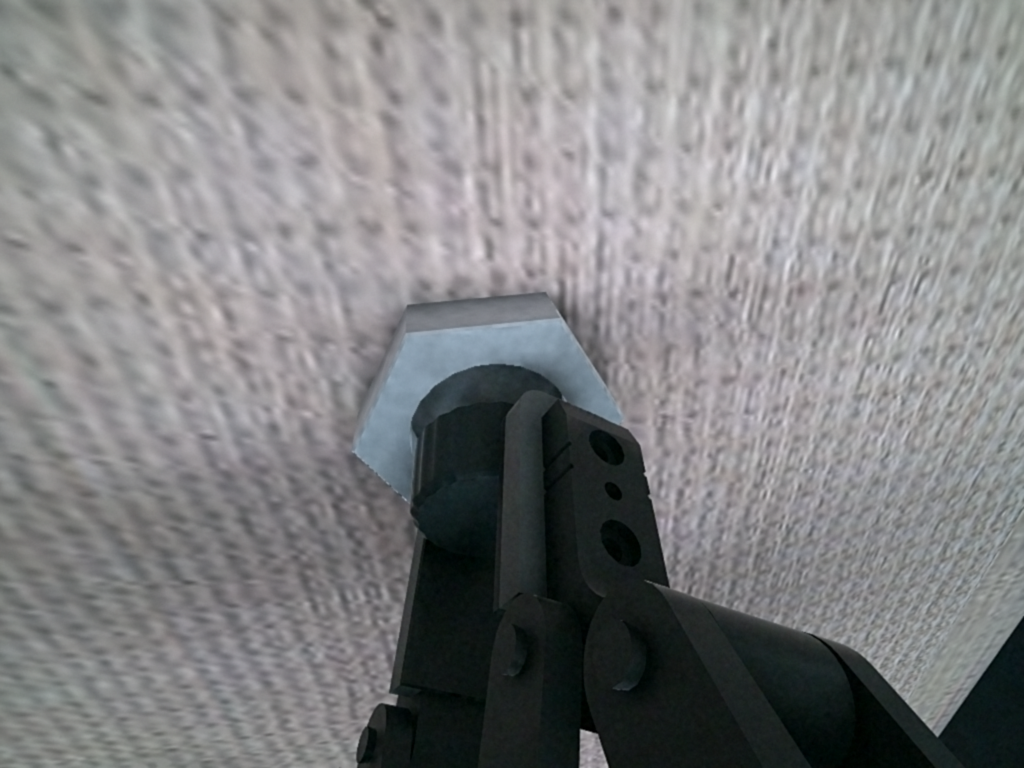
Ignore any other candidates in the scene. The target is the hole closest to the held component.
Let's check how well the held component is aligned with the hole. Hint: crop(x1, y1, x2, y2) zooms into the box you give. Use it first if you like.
crop(370, 280, 660, 570)
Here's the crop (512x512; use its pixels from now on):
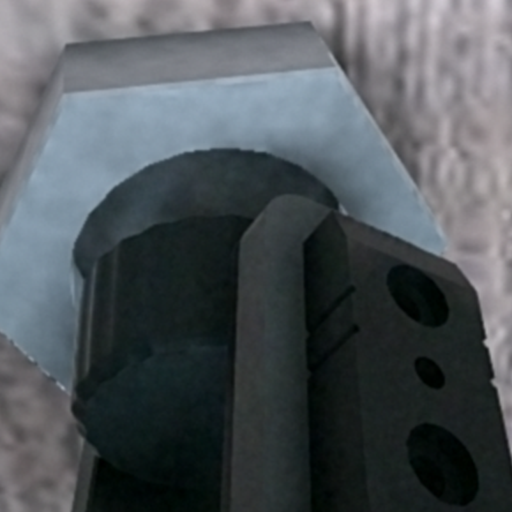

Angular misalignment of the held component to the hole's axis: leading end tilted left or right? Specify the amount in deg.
Right, 8°

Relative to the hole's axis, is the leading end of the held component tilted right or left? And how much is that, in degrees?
Right, 8°

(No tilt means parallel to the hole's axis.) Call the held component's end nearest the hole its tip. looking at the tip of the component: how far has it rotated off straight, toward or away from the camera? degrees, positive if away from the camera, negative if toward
-13°

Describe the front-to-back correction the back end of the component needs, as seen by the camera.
Leaning toward the camera

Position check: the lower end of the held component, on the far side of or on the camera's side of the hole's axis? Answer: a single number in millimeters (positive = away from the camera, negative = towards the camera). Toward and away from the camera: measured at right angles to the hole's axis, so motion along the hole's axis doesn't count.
+0.1

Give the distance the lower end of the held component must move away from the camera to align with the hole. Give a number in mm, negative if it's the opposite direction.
-0.1

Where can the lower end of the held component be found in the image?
[218, 308]

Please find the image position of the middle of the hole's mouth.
[215, 274]

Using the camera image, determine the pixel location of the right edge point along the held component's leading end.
[355, 295]

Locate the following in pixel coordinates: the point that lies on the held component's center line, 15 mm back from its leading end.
[220, 424]

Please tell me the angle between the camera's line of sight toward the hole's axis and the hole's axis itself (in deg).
37°

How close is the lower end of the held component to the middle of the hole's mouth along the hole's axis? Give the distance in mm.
6.3 mm

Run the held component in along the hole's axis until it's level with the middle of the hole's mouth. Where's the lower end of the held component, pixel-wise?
[211, 276]

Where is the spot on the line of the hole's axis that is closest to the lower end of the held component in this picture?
[222, 306]
